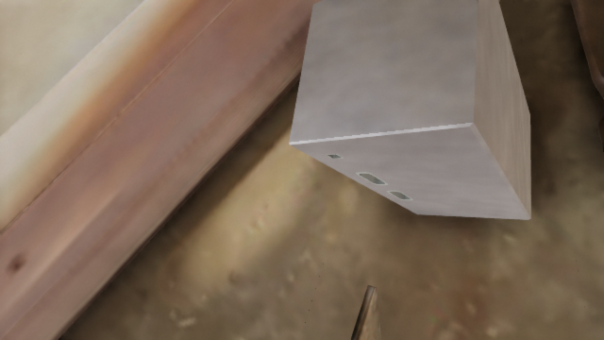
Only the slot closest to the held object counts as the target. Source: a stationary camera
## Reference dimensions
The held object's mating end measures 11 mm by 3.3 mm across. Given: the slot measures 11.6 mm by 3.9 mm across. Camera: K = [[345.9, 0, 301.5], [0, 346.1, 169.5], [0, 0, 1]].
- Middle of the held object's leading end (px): (372, 286)
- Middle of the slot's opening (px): (372, 179)
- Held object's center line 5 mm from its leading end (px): (369, 306)
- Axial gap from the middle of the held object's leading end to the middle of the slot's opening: 29.8 mm
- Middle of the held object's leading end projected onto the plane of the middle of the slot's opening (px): (383, 177)
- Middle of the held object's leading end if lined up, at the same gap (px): (360, 283)
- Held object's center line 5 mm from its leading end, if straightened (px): (370, 306)
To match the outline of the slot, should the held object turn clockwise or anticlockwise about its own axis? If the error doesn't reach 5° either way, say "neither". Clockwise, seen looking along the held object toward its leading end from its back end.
Clockwise
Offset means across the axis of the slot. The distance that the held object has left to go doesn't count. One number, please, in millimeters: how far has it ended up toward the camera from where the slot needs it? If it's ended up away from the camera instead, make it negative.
+2.9 mm
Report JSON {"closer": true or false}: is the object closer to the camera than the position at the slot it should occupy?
{"closer": true}
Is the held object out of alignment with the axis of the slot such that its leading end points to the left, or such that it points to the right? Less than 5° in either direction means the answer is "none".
none
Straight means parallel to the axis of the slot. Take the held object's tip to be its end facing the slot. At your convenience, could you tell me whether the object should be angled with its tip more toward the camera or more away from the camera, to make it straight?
Away
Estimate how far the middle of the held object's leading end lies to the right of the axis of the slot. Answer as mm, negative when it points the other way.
+3.0
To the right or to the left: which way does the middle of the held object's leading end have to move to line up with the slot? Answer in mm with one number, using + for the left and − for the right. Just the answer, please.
+3.0
